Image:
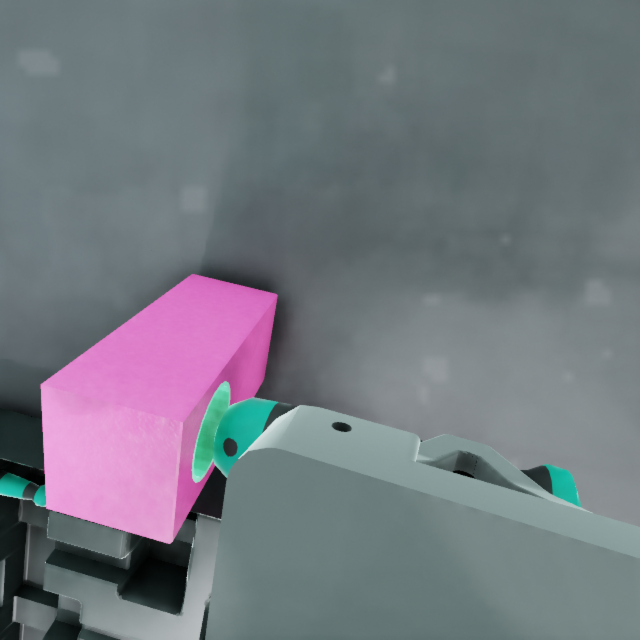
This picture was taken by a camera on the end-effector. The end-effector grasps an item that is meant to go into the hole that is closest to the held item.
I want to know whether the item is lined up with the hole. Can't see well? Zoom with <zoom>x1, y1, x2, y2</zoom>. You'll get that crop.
<zoom>140, 370, 290, 520</zoom>
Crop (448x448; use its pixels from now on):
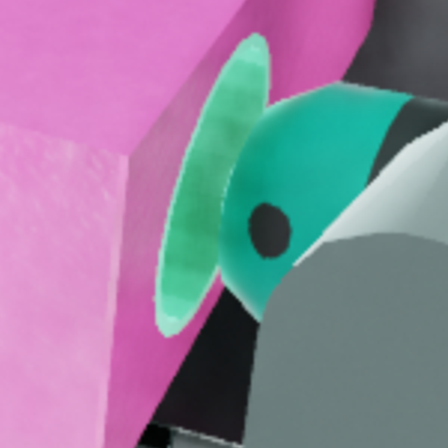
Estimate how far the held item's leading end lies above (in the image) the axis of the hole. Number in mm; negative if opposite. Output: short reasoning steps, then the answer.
Leading end at x=240, y=189, hole at x=217, y=182
Gap along the axis ≈ 2.1 mm
Pushed straight in, it lands at x=221, y=184
Its miss has a component of 1.0 px down in the image
Scale that way ≈ 9.76 px/mm
Offset = 1.0 / 9.76 = 0.1 mm
Answer: -0.1
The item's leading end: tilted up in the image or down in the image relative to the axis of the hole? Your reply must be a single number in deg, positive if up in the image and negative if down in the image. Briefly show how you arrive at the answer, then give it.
Leading end at x=240, y=189
10 mm back along its center line: x=328, y=211
If it were straight, that would be at x=329, y=213
The difference has a component of 1.4 px up in the image
At about 9.77 px/mm, that's 1.4 / 9.77 = 0.1 mm
Its tail end leans asin(0.1 / 10) = 1° that way, so its leading end points down in the image
Answer: -1
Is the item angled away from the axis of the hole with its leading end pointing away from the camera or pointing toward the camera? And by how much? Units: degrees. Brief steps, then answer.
If it were straight, the item would be seen about 78° from end-on
It's seen about 72° from end-on
Its tail end leans 78 - 72 = 6° toward the camera, so its leading end points away from the camera
Answer: Away, 6 deg
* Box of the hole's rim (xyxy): [160, 48, 265, 321]
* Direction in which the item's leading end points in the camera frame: [-0.97, -0.19, 0.18]
